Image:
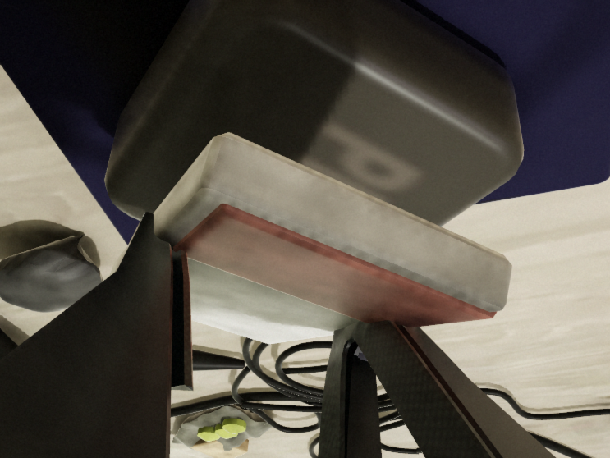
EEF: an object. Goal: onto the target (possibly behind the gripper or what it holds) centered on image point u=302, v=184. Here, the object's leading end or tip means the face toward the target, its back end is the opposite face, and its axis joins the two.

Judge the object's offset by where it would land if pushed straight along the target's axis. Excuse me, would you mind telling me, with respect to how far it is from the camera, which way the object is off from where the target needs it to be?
Too near the camera
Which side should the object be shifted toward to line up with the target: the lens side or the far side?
the far side
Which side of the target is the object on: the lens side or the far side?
the lens side
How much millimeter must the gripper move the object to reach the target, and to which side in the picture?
5 mm to the right
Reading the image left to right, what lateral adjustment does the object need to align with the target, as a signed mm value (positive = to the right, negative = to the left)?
+5 mm
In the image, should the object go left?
No
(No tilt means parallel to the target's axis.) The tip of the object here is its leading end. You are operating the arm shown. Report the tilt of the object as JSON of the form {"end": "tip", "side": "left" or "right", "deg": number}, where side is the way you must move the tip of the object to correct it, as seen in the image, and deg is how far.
{"end": "tip", "side": "left", "deg": 9}
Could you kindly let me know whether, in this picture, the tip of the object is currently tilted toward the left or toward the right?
The tip is tilted toward the right.
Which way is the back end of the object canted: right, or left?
It's canted left.
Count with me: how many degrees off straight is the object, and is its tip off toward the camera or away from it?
17 degrees, toward the camera.
